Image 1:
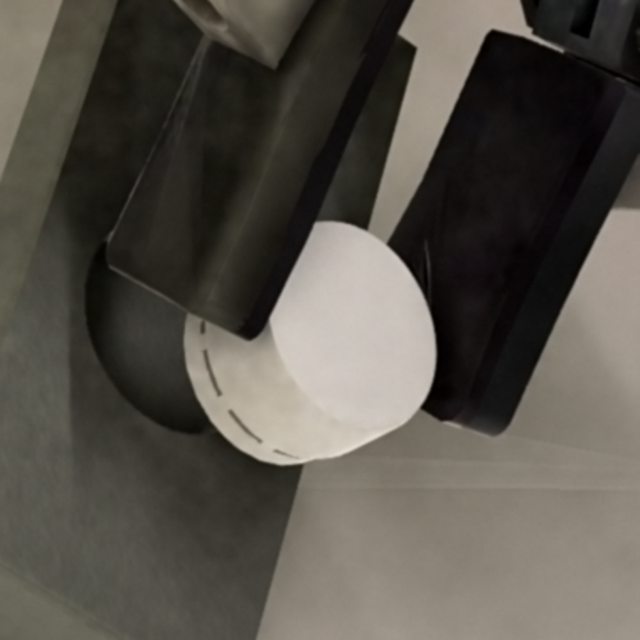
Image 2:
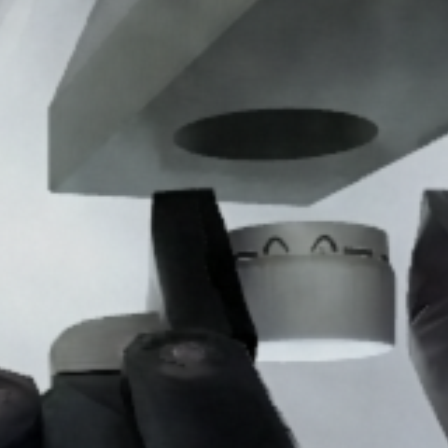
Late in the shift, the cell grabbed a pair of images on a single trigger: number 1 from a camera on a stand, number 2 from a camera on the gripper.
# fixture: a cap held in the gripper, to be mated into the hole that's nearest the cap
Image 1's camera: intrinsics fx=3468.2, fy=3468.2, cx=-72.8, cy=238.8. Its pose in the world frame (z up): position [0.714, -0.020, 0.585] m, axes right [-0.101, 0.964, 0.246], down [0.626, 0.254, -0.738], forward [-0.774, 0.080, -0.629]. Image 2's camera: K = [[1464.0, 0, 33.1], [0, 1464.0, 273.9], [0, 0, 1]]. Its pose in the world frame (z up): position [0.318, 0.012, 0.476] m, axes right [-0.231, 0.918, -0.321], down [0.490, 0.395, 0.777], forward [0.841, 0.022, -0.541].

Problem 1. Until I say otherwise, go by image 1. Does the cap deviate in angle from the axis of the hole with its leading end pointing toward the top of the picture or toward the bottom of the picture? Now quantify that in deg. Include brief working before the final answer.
Leading end at (266, 364)
10 mm back along its center line: (331, 334)
If it were straight, that would be at (330, 334)
The difference has a component of 0.8 px toward the bottom of the picture
At about 10.4 px/mm, that's 0.8 / 10.4 = 0.1 mm
Its back end leans asin(0.1 / 10) = 1° that way, so its leading end points toward the top of the picture
=> 1° up
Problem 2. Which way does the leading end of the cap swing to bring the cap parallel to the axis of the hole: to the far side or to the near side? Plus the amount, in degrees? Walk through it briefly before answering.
Leading end at (266, 364)
10 mm back along its center line: (331, 334)
If it were straight, that would be at (330, 334)
The difference has a component of 0.3 px to the far side
At about 7.45 px/mm, that's 0.3 / 7.45 = 0.0 mm
Its back end leans asin(0.0 / 10) = 0° that way
=> 0°
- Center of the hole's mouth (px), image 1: (177, 324)
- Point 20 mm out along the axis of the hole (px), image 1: (301, 262)
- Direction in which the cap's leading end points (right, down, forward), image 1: [-0.55, 0.31, 0.77]
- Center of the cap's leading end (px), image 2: (297, 238)
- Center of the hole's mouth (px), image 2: (274, 136)
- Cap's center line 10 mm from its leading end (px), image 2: (300, 322)
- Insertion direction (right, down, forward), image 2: [0.00, -0.99, 0.17]
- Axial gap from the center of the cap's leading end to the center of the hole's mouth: 10.6 mm
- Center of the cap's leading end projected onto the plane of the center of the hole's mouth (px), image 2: (295, 151)
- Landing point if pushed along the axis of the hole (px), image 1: (201, 395)
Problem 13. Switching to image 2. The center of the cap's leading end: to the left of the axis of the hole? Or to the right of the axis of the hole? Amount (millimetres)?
2.4 mm right
